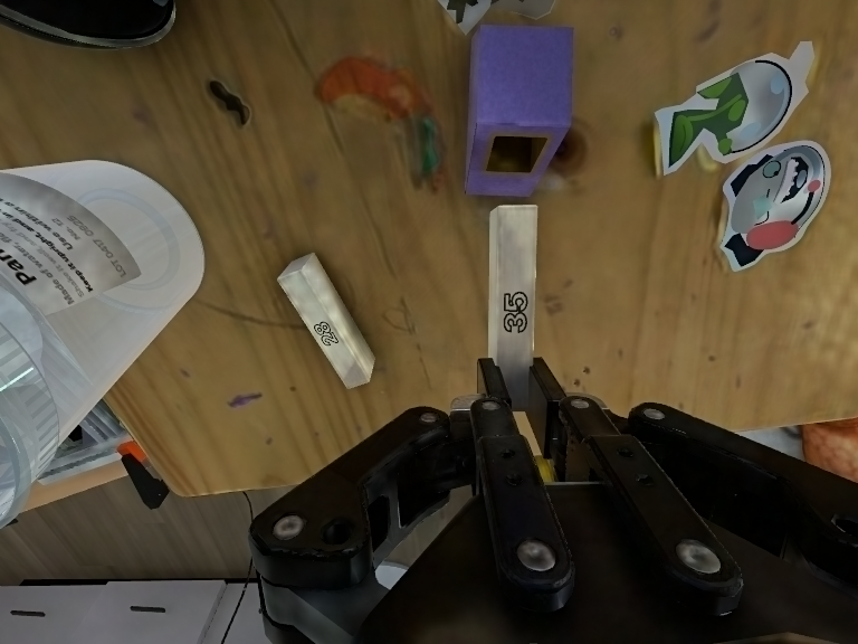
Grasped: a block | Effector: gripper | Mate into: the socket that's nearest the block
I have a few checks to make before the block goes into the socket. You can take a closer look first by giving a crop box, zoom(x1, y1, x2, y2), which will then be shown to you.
zoom(260, 30, 720, 490)
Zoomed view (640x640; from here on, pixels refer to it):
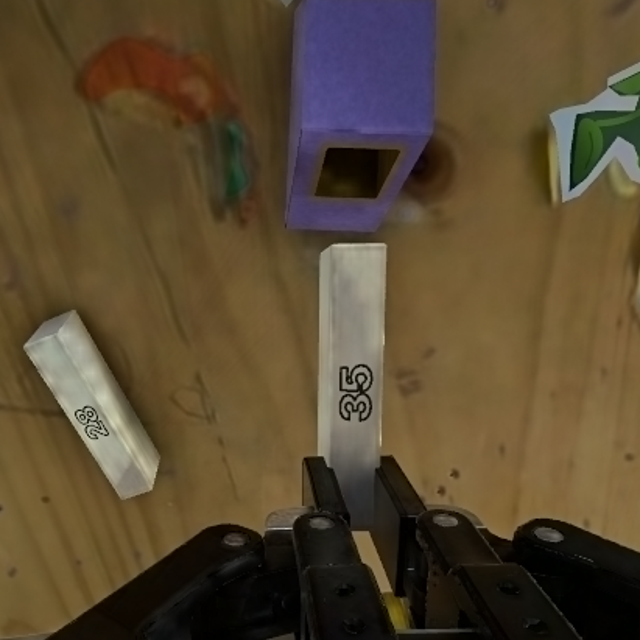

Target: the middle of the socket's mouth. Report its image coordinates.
(353, 175)

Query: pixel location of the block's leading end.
(351, 247)

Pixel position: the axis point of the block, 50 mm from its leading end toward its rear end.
(347, 430)

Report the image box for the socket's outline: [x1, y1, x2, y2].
[314, 147, 401, 198]

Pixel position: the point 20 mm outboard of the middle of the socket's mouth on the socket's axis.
(351, 249)

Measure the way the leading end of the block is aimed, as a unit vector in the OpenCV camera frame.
[-0.01, -0.99, -0.17]

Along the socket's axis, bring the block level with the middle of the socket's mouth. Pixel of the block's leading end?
(353, 182)

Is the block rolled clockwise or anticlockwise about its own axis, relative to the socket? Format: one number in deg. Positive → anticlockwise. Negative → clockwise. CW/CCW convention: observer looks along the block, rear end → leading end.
0

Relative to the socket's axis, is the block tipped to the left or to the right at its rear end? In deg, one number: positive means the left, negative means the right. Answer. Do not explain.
-1

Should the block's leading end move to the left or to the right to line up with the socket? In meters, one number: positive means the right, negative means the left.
+0.0001

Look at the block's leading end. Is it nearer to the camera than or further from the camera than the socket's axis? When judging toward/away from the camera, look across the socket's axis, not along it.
further

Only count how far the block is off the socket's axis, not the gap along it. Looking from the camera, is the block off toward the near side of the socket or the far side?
Far side

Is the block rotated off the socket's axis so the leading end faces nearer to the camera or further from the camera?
nearer

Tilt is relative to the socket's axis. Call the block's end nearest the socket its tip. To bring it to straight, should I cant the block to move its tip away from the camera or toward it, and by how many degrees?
Tip away from the camera, 14°

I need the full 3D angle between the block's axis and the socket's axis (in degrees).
14 deg
